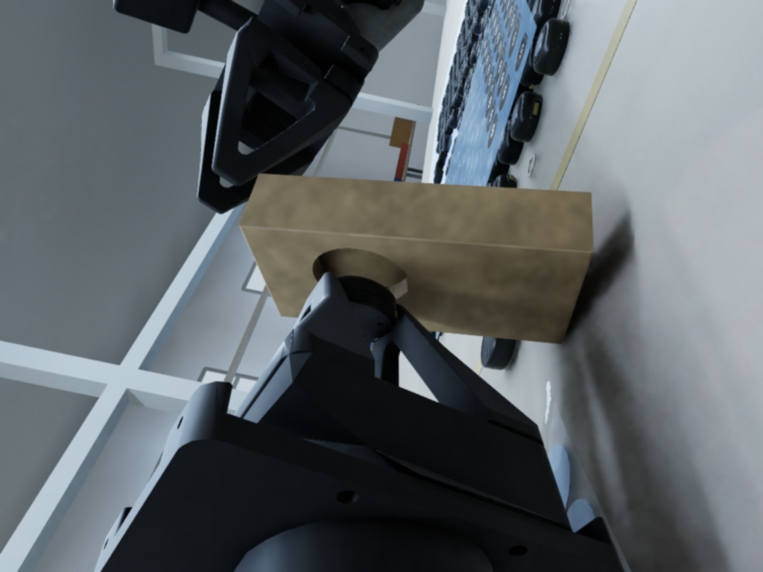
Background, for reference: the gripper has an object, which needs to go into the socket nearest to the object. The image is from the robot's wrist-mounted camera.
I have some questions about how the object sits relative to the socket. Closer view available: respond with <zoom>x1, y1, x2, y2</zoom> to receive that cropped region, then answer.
<zoom>270, 200, 440, 370</zoom>
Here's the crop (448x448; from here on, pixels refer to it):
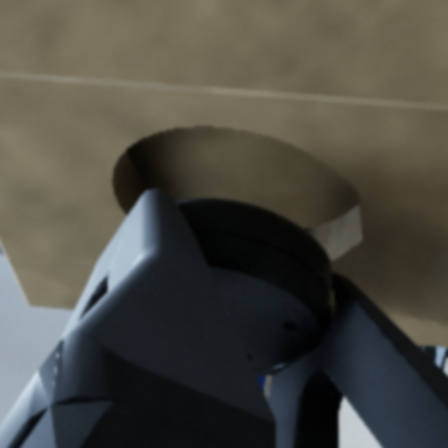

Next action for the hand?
It's lined up and straight, so slide it straight in.
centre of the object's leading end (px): (233, 243)
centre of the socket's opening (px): (238, 204)
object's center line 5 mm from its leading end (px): (226, 274)
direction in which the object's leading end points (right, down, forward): [0.16, -0.83, 0.54]

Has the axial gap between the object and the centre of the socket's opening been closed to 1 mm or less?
no
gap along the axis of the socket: 6 mm
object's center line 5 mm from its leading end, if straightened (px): (226, 274)
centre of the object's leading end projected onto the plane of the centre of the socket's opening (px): (241, 204)
